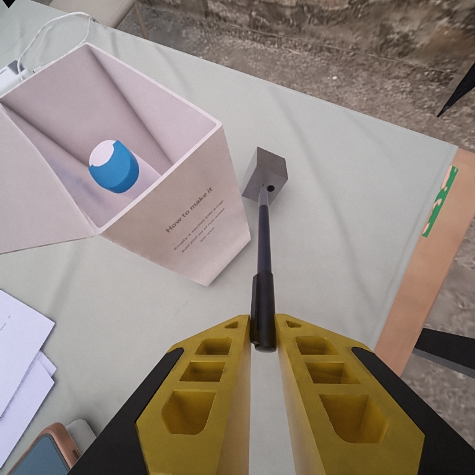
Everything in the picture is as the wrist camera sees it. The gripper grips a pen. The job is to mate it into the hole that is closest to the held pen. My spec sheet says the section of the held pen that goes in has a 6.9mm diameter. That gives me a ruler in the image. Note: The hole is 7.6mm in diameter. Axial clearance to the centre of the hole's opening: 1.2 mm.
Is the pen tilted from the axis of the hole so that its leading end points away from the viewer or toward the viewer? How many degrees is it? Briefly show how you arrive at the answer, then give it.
If it were straight, the pen would be seen about 34° from end-on
It's seen about 29° from end-on
Its tail end leans 34 - 29 = 5° toward the viewer, so its leading end points away from the viewer
Answer: Away, 5°
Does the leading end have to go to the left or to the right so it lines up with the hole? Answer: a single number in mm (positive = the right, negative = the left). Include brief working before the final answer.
Leading end at (263, 184), hole at (270, 188)
Gap along the axis ≈ 1.2 mm
Pushed straight in, it lands at (263, 183)
Its miss has a component of 7.5 px to the left
Scale that way ≈ 1.0 px/mm
Offset = 7.5 / 1.0 = 7.5 mm
Answer: 7.5
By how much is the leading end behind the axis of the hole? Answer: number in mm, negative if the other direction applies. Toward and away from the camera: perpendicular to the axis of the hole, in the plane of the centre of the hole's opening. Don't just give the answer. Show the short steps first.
Leading end at (263, 184), hole at (270, 188)
Gap along the axis ≈ 1.2 mm
Pushed straight in, it lands at (263, 183)
Its miss has a component of 5.2 px toward the viewer
Scale that way ≈ 0.84 px/mm
Offset = 5.2 / 0.84 = 6.2 mm
Answer: -6.2
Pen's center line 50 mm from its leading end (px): (263, 214)
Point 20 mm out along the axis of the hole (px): (271, 200)
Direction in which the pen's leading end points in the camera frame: [0.09, -0.70, 0.71]
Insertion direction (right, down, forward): [0.09, -0.76, 0.64]
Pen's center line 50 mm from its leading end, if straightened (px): (263, 219)
